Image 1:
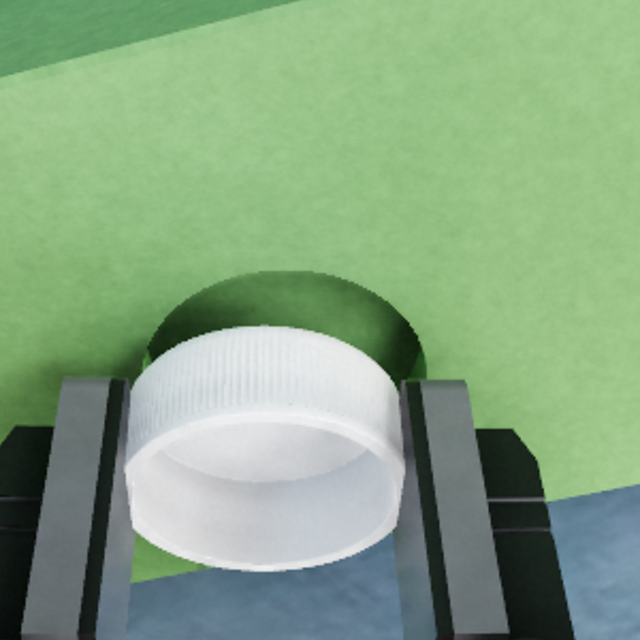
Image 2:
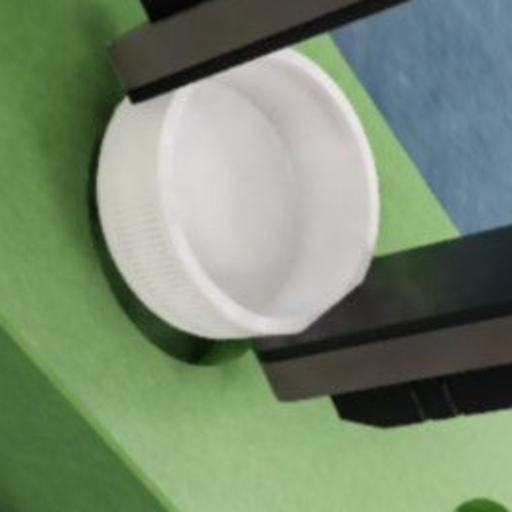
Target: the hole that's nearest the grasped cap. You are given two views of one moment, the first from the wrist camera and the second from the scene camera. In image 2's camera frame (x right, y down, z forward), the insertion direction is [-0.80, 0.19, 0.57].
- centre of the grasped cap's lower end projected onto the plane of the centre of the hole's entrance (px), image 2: [180, 209]
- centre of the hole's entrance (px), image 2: [191, 226]
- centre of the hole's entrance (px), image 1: [285, 383]
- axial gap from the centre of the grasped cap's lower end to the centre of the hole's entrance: 3.0 mm
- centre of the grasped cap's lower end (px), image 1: [264, 402]
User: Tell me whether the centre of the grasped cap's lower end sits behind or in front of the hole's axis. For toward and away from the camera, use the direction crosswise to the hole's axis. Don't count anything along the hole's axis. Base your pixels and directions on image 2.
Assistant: in front
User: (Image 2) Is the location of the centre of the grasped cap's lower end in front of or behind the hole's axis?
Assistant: in front
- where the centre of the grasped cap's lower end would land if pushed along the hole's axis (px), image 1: [264, 385]
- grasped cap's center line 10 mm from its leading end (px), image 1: [264, 475]
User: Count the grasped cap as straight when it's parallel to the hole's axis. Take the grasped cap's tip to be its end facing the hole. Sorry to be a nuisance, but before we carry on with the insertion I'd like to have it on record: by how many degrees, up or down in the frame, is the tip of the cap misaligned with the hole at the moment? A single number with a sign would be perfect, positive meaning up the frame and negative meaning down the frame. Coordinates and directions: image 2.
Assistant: +2.8°
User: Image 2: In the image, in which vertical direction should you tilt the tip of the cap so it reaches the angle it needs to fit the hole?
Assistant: Down
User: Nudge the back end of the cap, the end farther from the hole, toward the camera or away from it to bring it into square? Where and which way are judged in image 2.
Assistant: Away from it
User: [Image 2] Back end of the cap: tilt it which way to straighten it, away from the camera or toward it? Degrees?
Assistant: Away from the camera, 10.5°
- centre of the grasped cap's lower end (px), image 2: [200, 203]
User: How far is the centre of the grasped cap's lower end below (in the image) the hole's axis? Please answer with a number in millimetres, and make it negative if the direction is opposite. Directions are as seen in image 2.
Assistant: -2.2
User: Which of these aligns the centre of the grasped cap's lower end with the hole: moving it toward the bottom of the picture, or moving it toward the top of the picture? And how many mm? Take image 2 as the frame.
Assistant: 2.2 mm down
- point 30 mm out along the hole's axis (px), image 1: [288, 580]
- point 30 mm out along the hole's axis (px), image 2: [402, 164]
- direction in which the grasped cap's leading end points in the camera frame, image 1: [-0.03, -0.83, 0.56]
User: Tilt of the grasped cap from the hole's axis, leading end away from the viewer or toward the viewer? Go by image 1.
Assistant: toward
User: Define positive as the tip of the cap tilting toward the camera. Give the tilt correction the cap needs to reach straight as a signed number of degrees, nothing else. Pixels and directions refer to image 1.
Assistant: -10.9
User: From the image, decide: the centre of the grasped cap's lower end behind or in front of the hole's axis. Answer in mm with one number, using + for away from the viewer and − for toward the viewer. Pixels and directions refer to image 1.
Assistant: 0.3
